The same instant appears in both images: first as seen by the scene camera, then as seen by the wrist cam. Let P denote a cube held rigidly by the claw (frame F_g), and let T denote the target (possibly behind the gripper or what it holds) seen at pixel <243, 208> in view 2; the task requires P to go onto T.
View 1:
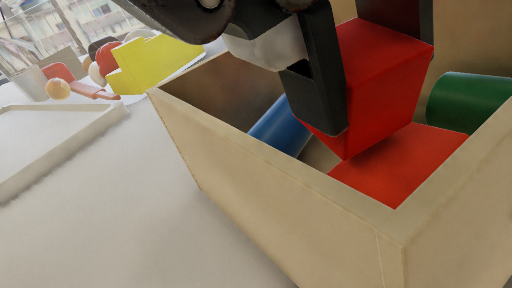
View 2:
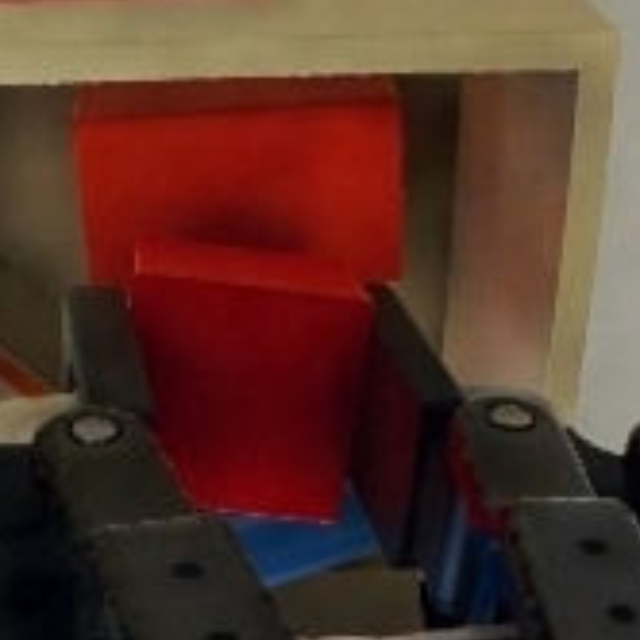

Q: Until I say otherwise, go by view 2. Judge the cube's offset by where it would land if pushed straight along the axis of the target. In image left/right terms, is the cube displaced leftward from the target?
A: Yes
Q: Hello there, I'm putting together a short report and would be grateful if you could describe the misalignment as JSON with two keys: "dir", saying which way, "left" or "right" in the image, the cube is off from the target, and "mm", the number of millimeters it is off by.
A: {"dir": "left", "mm": 4}
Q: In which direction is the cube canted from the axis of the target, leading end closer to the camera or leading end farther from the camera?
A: farther
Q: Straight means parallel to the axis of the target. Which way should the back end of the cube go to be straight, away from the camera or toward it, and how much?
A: Away from the camera, 16.0 degrees.
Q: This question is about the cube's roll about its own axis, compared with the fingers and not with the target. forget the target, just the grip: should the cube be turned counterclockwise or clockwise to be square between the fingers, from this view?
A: counterclockwise
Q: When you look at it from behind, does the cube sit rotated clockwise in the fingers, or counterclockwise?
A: clockwise
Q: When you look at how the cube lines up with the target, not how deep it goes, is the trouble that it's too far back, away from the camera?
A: Yes
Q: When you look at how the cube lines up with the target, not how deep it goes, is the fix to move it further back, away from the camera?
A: No
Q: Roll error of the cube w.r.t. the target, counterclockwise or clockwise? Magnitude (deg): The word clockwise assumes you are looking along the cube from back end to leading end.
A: clockwise, 11.6°
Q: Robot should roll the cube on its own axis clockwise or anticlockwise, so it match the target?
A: anticlockwise
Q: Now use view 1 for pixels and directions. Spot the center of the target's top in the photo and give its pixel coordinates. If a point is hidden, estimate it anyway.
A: [388, 160]
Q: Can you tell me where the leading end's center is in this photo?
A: [348, 119]
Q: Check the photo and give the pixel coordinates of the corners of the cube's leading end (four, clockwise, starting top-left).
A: [291, 115], [352, 84], [412, 123], [343, 163]
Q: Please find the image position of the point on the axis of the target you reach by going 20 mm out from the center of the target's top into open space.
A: [383, 108]
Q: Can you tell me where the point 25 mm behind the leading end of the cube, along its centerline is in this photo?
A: [356, 57]
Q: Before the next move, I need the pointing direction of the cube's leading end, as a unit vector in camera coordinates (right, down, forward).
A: [0.13, 0.69, 0.72]
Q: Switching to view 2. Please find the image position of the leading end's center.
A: [229, 345]
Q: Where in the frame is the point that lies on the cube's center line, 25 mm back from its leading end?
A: [238, 394]
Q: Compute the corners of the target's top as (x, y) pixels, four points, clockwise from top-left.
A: [69, 126], [403, 100], [404, 285], [90, 308]
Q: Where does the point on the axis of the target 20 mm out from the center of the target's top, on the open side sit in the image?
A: [252, 271]
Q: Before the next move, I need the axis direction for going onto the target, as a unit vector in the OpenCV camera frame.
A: [0.10, -0.39, 0.91]
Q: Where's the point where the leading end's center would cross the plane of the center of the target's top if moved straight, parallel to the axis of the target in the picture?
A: [226, 312]
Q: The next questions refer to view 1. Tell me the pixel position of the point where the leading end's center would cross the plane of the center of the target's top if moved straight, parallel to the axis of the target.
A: [352, 141]
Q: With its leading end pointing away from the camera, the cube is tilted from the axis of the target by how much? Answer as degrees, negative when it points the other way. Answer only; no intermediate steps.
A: 10.6
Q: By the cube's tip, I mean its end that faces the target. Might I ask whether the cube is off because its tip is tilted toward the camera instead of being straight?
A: No
